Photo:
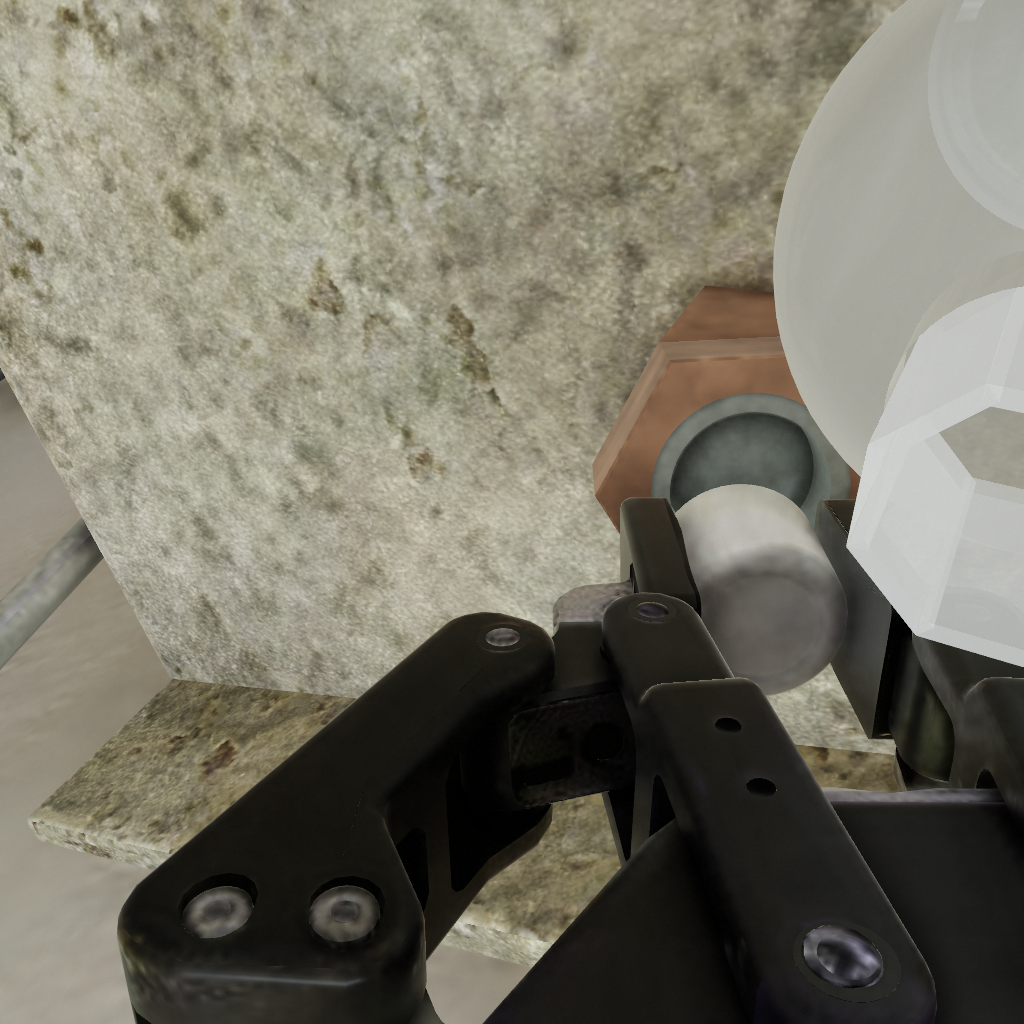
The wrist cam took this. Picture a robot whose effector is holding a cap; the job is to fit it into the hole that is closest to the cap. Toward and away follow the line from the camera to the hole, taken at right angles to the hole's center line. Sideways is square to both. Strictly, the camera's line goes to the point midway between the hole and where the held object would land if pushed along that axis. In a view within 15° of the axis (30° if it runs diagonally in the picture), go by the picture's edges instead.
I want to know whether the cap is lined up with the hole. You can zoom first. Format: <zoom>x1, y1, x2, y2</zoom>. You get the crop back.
<zoom>580, 300, 930, 650</zoom>
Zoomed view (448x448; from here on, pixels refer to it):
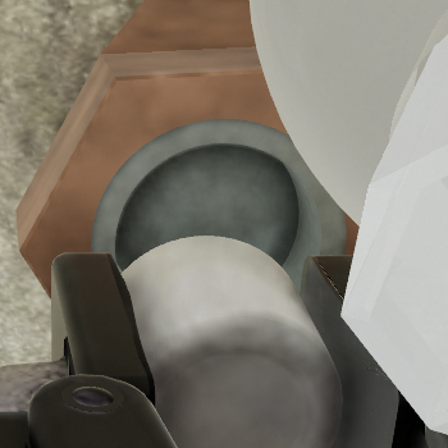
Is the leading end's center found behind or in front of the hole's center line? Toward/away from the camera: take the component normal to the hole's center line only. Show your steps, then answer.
Leading end at x=199, y=328, hole at x=217, y=243
Gap along the axis ≈ 23.4 mm
Pushed straight in, it lands at x=175, y=277
Its miss has a component of 9.9 px away from the viewer
Scale that way ≈ 6.49 px/mm
Offset = 9.9 / 6.49 = 1.5 mm
Final answer: behind
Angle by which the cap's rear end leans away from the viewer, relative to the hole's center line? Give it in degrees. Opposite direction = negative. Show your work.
If it were straight, the cap would be seen about 21° from end-on
It's seen about 27° from end-on
Its rear end leans 27 - 21 = 6° away from the viewer, so its leading end points toward the viewer
Final answer: 6
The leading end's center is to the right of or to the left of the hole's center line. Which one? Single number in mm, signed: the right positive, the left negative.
-7.8
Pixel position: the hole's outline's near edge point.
x=170, y=156
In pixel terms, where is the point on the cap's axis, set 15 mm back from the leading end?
x=218, y=382
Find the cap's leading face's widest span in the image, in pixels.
206
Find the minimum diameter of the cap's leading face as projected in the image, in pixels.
181
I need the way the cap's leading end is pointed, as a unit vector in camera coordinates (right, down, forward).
[0.04, -0.39, 0.92]
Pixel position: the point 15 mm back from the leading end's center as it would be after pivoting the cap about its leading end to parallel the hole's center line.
x=218, y=369
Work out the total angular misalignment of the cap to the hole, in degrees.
7
